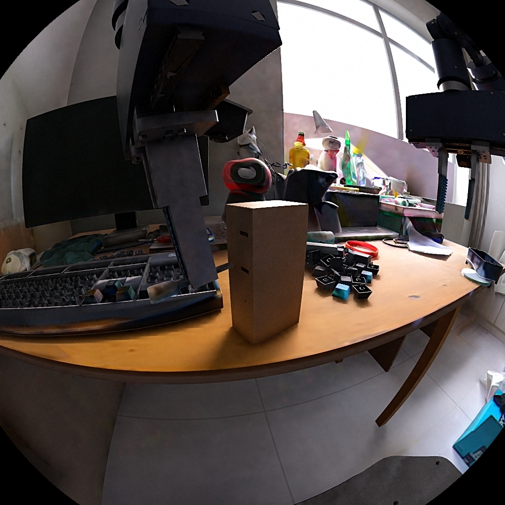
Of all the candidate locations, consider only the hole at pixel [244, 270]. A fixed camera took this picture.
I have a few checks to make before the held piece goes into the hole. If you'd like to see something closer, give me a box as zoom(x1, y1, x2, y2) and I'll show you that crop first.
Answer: zoom(190, 230, 290, 330)
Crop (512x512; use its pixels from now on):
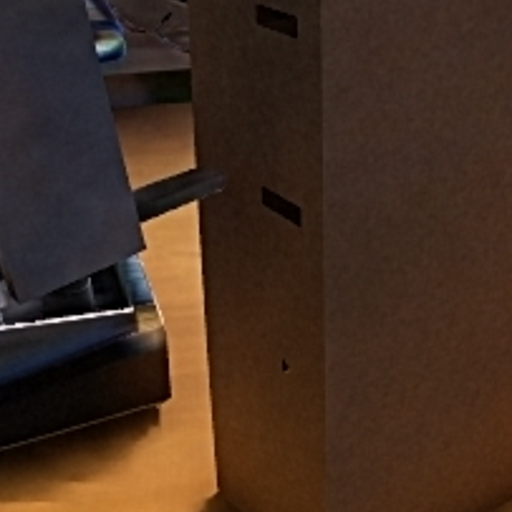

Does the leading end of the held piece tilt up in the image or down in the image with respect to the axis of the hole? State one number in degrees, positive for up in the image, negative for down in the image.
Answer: 6

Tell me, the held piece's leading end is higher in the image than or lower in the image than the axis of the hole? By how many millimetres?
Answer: higher, 6.1 mm

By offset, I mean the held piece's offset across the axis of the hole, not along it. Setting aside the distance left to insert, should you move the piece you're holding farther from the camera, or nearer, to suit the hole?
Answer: Nearer

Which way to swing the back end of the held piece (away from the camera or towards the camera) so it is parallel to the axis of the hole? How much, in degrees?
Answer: towards, 1°
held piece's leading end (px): (218, 174)
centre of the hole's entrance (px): (280, 205)
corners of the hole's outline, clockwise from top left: (261, 185), (301, 208), (301, 227), (261, 203)
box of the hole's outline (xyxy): [261, 185, 301, 227]
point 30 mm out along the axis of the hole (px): (67, 266)
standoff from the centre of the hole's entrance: 4.0 mm
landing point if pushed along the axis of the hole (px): (244, 168)
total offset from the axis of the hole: 9.3 mm
